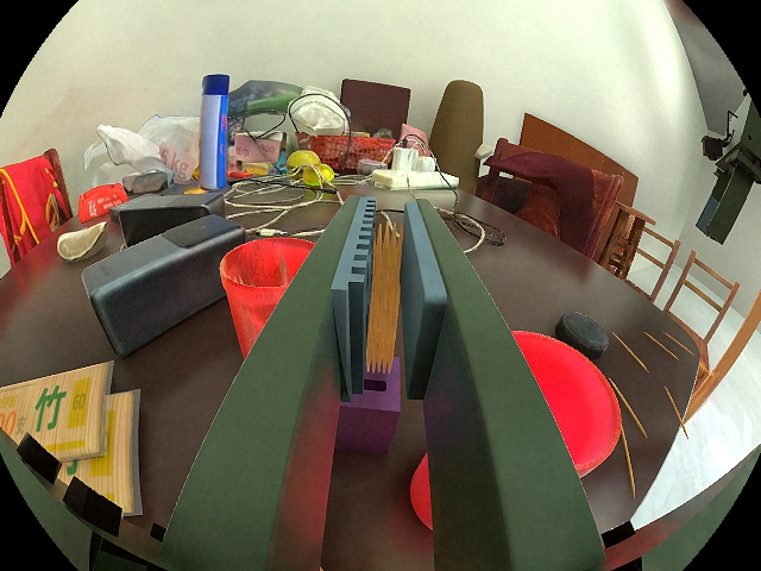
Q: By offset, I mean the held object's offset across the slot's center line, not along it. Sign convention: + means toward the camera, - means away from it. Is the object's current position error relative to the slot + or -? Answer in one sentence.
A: The error is -.
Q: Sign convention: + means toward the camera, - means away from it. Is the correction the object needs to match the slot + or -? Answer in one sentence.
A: The correction is +.
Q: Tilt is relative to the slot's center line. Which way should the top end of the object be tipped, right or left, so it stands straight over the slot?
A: It should be tipped right.
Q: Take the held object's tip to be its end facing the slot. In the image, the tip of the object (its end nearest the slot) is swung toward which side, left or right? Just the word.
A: right
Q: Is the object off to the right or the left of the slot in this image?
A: The right
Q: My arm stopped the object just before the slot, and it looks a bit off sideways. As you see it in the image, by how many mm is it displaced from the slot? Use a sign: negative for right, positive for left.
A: -1.7 mm
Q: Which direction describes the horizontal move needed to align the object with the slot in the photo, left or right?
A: Left
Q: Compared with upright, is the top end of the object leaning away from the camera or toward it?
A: toward
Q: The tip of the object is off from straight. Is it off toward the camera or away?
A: away
